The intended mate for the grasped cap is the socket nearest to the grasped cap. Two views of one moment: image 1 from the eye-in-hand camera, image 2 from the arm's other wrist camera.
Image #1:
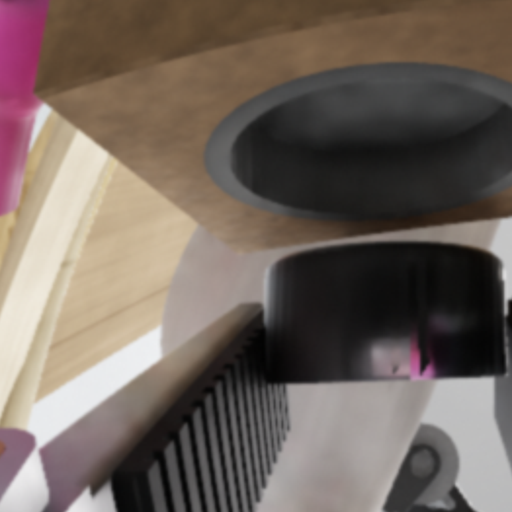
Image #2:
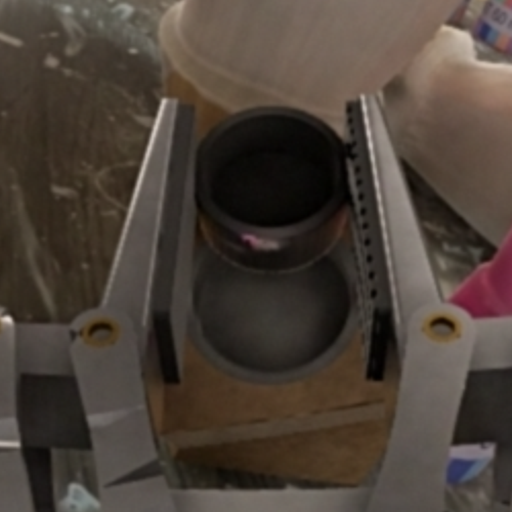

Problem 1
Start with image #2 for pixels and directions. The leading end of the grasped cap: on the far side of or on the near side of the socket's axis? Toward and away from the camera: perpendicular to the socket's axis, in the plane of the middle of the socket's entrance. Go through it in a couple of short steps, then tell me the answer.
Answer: Image #2: leading end at (272, 209), socket at (271, 294)
Image #1: leading end at (384, 262), socket at (380, 158)
Let g be the gap along the axis, d the offset away from image #2's camera, and s the offset to the right in image #2
s ≈ 4.3 mm
In image #2 it looks 19.7 mm out along the axis: 0.31 g + 0.95 d - 0.03 s = 19.7
In image #1 it looks 15.4 mm out along the axis: 0.9 g + 0.43 d + 0.08 s = 15.4
Solving: g = 8.0 mm, d = 18.3 mm
=> Far side
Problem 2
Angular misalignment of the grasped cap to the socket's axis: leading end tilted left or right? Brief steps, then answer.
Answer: Leading end at (272, 209)
10 mm back along its center line: (271, 186)
If it were straight, that would be at (269, 192)
The difference has a component of 3.4 px right
At about 4.43 px/mm, that's 3.4 / 4.43 = 0.8 mm
Its rear end leans asin(0.8 / 10) = 5° that way, so its leading end points left
=> Left
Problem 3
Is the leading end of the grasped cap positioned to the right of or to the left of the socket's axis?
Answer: Right
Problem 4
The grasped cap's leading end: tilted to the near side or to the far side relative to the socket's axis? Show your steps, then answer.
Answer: Leading end at (272, 209)
10 mm back along its center line: (271, 186)
If it were straight, that would be at (269, 192)
The difference has a component of 5.0 px to the far side
At about 4.0 px/mm, that's 5.0 / 4.0 = 1.2 mm
Its rear end leans asin(1.2 / 10) = 7° that way, so its leading end points to the near side
=> Near side
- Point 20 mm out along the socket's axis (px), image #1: (393, 311)
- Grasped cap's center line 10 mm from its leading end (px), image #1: (386, 329)
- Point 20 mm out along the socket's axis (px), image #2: (264, 267)
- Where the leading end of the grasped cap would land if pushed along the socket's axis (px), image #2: (274, 222)
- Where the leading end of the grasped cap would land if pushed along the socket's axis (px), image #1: (380, 212)
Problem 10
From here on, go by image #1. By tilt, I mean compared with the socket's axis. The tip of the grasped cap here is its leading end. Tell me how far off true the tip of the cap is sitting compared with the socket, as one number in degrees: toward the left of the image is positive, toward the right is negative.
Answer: -3°
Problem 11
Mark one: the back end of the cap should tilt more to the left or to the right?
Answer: right
